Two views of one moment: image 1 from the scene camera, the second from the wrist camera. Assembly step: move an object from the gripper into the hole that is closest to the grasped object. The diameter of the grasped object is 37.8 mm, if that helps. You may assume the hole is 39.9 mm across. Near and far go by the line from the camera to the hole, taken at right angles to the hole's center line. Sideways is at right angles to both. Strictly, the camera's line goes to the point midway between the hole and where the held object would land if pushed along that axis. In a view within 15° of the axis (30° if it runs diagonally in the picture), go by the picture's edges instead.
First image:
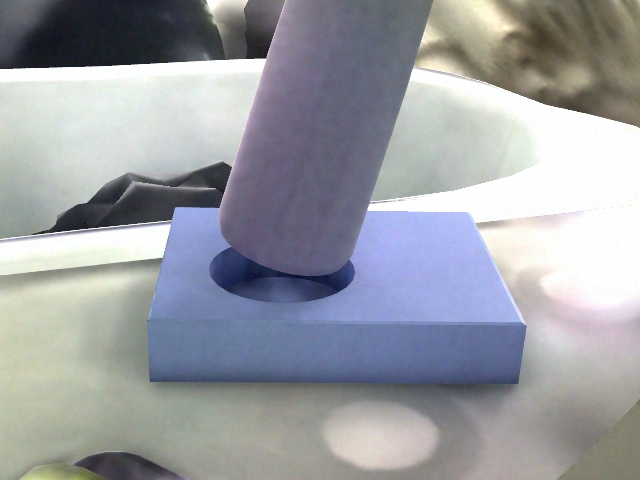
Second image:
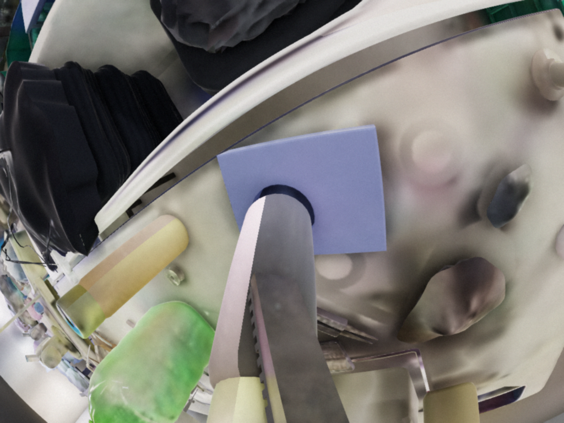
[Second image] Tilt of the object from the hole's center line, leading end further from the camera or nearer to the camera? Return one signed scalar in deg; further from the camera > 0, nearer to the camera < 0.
+8
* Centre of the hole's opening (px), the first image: (282, 268)
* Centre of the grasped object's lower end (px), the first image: (283, 241)
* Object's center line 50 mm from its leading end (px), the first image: (337, 69)
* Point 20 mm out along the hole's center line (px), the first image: (283, 201)
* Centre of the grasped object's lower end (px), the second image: (278, 222)
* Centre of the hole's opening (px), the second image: (282, 215)
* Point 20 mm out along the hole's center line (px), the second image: (271, 231)
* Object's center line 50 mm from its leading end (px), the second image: (272, 278)
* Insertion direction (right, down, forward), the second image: [0.29, -0.41, 0.86]
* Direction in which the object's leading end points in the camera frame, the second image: [0.04, -0.43, 0.90]
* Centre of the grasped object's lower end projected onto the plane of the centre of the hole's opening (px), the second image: (282, 215)
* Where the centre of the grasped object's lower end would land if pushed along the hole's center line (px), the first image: (282, 268)
